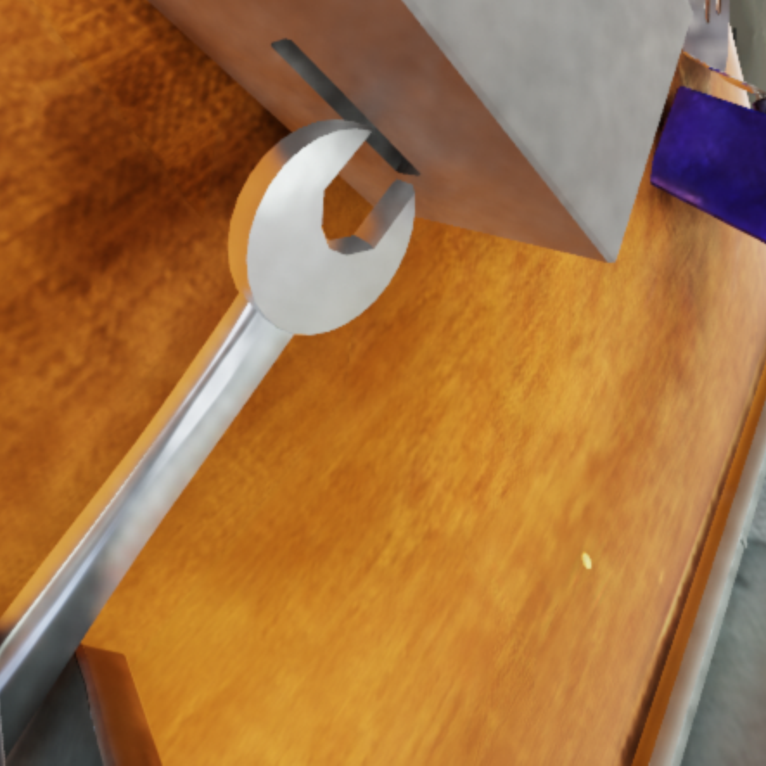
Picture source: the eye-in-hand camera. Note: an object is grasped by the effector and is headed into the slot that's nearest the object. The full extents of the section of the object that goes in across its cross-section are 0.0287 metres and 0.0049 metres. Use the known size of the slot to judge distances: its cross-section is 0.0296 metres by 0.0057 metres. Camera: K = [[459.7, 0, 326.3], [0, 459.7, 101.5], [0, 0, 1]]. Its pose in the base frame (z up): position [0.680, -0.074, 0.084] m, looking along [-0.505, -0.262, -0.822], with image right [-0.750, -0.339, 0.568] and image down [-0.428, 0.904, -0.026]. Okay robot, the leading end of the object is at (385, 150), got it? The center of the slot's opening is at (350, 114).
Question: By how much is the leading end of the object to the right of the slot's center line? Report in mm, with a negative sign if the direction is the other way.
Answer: +6.9
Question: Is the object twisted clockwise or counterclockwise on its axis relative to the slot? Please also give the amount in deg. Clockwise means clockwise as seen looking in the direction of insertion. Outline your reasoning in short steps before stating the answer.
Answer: Across its leading end, its midline runs from (356, 113) to (410, 182)
Matched to the slot, that would run from (350, 112) to (416, 184)
So it's rolled about 9° clockwise
Answer: clockwise, 9°
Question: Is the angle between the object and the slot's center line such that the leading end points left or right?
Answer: right
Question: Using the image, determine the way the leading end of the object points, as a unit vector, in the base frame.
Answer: [-0.28, -0.95, 0.10]
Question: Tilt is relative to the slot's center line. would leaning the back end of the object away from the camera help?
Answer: no
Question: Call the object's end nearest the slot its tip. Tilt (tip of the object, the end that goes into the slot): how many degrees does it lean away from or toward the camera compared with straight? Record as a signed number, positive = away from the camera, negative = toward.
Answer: -4°
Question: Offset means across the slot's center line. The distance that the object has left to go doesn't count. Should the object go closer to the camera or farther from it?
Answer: Closer
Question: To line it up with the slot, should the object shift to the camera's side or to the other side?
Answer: the camera's side
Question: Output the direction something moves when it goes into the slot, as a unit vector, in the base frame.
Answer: [-0.26, -0.97, 0.00]
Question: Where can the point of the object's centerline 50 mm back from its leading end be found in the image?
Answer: (135, 499)
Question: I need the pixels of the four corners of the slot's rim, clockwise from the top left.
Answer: (267, 43), (289, 37), (423, 176), (397, 173)
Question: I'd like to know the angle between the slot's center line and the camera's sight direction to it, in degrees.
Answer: 67°
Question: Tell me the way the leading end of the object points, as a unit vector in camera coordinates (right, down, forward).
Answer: [0.59, -0.74, 0.31]
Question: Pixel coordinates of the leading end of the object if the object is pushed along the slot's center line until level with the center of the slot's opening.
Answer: (387, 146)
